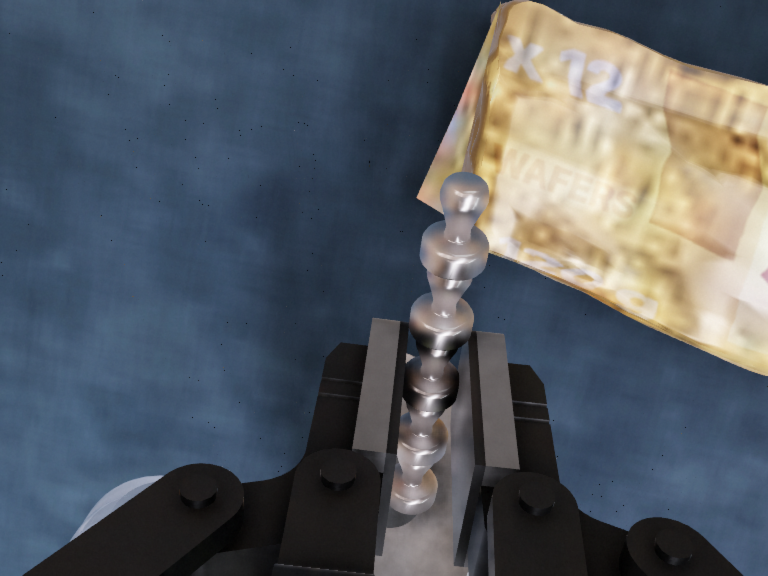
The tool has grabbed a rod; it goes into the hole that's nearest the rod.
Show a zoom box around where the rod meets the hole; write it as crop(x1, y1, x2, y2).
crop(310, 360, 520, 570)
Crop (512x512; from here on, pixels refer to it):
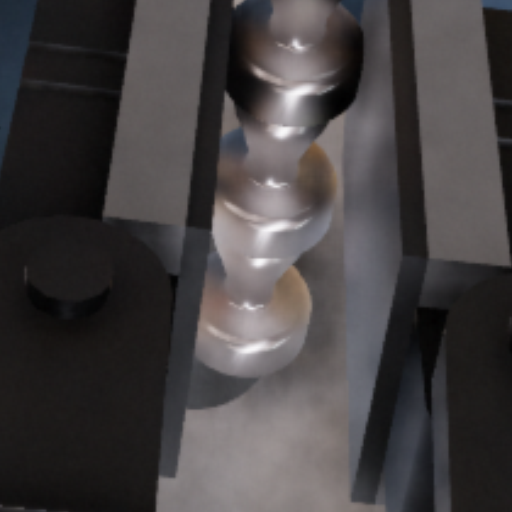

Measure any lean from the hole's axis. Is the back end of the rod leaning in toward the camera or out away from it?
away

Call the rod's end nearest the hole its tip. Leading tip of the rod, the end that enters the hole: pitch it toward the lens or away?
Away

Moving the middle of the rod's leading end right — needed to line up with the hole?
No

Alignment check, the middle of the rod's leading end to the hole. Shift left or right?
Left

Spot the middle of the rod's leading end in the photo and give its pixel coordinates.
[241, 327]

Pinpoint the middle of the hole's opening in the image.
[190, 332]

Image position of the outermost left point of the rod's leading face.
[178, 314]

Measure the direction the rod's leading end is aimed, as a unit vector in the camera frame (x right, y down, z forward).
[-0.09, 0.75, 0.65]

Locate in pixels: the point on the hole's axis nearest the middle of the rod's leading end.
[191, 323]

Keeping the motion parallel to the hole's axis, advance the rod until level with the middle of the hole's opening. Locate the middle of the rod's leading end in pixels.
[239, 336]
